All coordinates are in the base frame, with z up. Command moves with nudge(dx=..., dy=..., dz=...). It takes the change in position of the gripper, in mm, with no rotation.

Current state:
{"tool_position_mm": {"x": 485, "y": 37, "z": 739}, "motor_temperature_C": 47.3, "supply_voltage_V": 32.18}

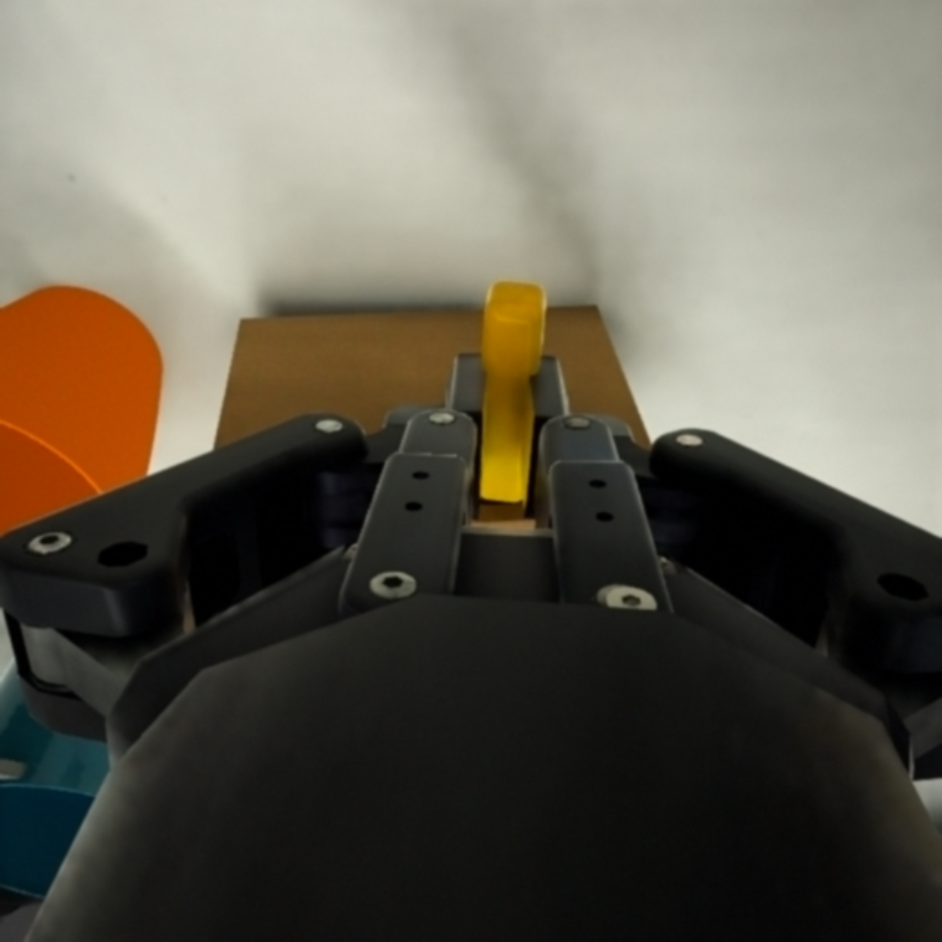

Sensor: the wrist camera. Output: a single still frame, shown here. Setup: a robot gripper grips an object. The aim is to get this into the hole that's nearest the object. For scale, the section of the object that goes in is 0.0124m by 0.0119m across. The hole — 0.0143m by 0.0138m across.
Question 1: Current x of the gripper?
485 mm
